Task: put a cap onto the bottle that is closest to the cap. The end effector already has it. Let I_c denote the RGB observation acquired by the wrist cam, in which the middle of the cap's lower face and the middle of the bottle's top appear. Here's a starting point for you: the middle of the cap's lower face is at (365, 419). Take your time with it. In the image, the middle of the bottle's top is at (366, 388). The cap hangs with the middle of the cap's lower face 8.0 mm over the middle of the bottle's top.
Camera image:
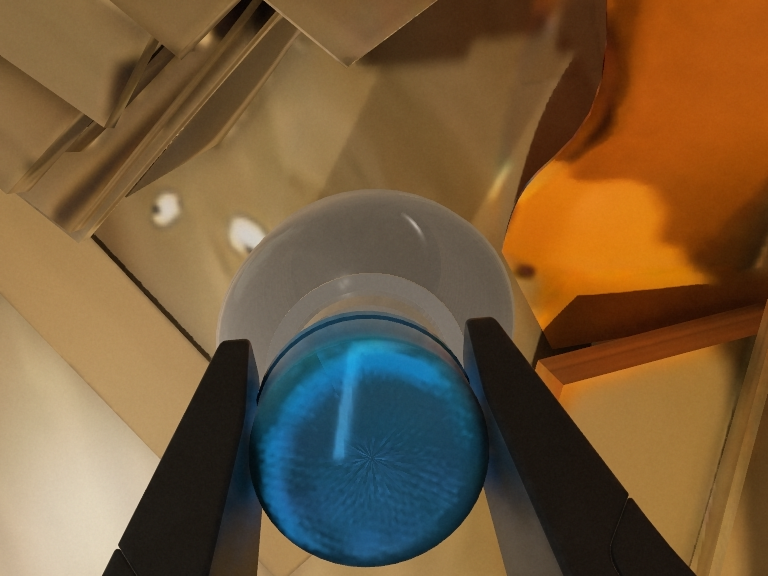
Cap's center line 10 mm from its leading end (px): (369, 442)
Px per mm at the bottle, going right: 6.5
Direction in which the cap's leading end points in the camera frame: [-0.07, -0.16, 0.98]
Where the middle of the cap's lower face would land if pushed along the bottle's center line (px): (363, 403)
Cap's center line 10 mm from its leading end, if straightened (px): (369, 441)

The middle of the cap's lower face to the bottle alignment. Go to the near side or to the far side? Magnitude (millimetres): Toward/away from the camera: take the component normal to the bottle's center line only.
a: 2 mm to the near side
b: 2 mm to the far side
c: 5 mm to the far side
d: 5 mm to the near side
a

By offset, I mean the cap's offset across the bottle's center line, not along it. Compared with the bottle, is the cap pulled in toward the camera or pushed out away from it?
Pushed out
